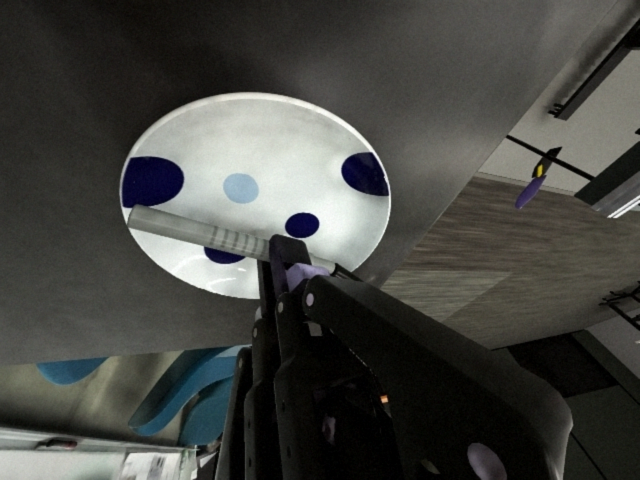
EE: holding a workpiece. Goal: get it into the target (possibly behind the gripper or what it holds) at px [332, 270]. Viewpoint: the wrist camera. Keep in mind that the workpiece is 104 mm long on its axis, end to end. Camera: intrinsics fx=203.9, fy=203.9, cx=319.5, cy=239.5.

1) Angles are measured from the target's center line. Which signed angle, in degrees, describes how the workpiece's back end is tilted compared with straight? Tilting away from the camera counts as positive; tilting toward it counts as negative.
-4.8°
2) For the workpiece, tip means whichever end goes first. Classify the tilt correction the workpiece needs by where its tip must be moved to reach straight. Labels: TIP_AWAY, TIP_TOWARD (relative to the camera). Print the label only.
TIP_TOWARD
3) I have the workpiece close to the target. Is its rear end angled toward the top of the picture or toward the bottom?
Bottom
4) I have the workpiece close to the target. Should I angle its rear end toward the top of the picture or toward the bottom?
Top
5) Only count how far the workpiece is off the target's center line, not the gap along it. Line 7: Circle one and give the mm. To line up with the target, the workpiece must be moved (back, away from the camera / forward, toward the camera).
Back, away from the camera, 6 mm
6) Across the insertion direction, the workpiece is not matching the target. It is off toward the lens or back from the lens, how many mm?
Toward the lens, 6 mm.
